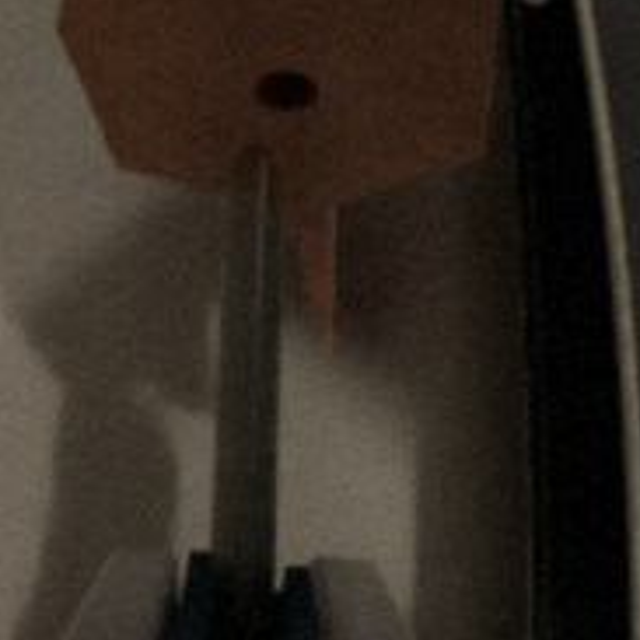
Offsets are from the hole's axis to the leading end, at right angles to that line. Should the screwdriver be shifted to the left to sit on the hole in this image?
No
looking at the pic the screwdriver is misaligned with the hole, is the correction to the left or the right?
to the right
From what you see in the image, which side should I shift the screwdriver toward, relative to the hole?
The right
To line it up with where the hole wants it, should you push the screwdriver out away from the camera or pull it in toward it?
Pull in
